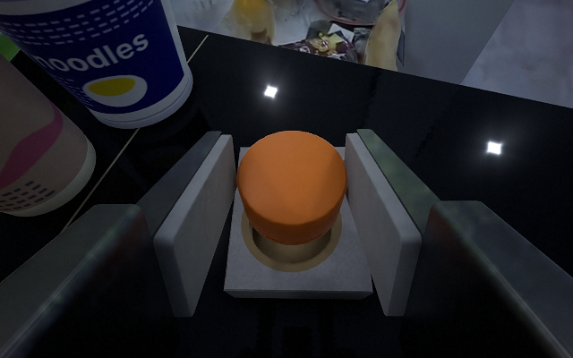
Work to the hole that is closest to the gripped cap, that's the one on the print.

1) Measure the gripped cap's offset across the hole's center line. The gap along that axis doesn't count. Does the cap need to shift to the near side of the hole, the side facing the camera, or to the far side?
far
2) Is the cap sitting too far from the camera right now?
No
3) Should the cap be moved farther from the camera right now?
Yes
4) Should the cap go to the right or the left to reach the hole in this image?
The left
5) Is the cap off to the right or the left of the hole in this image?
The right
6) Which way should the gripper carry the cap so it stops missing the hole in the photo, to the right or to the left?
It should carry it to the left.
